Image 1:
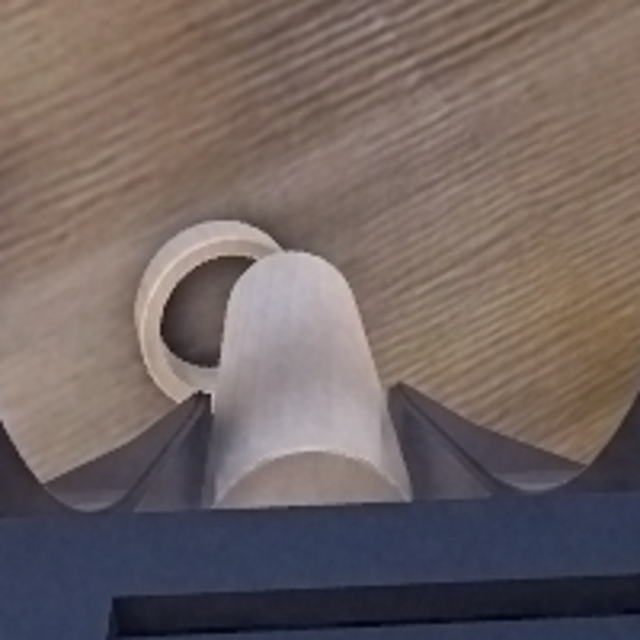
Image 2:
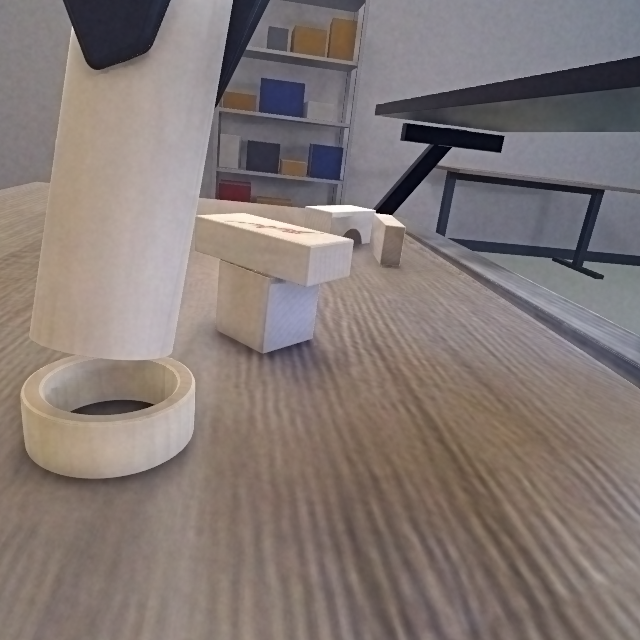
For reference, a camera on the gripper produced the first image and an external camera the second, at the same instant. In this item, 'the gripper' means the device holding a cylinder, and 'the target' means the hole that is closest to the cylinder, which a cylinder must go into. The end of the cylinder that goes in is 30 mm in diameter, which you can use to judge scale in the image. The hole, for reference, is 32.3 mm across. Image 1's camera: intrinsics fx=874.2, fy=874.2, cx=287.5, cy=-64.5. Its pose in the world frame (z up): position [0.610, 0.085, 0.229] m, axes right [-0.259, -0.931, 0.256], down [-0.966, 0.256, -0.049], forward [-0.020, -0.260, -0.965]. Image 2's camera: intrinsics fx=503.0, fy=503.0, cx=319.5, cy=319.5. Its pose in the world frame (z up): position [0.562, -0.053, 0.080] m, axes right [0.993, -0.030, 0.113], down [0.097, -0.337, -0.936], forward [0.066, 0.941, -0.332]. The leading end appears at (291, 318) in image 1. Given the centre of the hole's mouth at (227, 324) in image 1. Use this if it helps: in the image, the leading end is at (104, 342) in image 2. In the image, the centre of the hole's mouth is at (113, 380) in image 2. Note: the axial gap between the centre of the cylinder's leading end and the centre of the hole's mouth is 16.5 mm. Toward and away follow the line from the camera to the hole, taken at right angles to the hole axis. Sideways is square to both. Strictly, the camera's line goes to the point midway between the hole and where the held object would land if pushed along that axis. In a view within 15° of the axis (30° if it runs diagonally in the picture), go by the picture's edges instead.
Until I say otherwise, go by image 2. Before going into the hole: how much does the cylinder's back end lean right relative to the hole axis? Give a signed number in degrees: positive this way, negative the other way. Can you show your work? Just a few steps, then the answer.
Leading end at (104, 342)
50 mm back along its center line: (139, 118)
If it were straight, that would be at (97, 105)
The difference has a component of 43.3 px right
At about 5.27 px/mm, that's 43.3 / 5.27 = 8.2 mm
Its back end leans asin(8.2 / 50) = 9° that way, so its leading end points left
Final answer: +9
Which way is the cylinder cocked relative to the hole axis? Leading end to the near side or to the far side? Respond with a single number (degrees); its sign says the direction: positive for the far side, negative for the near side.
-10
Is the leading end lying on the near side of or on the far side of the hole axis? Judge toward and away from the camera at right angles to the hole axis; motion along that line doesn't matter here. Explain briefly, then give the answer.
Image 2: leading end at (104, 342), hole at (113, 380)
Image 1: leading end at (291, 318), hole at (227, 324)
Let g be the gap along the axis, d the offset away from image 2's camera, and s the offset to the right in image 2
s ≈ -1.7 mm
In image 2 it looks 8.8 mm out along the axis: 0.89 g + 0.45 d = 8.8
In image 1 it looks 13.2 mm across the axis (right is positive): -0.99 d - 0.17 s = 13.2
Solving: g = 16.5 mm, d = -13.0 mm
Final answer: Near side
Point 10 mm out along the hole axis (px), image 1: (236, 340)
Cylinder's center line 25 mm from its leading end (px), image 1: (294, 362)
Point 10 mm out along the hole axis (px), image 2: (112, 345)
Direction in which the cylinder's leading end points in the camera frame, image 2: [-0.20, 0.97, 0.11]
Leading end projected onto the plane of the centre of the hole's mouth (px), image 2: (106, 406)
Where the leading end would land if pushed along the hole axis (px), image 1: (274, 293)
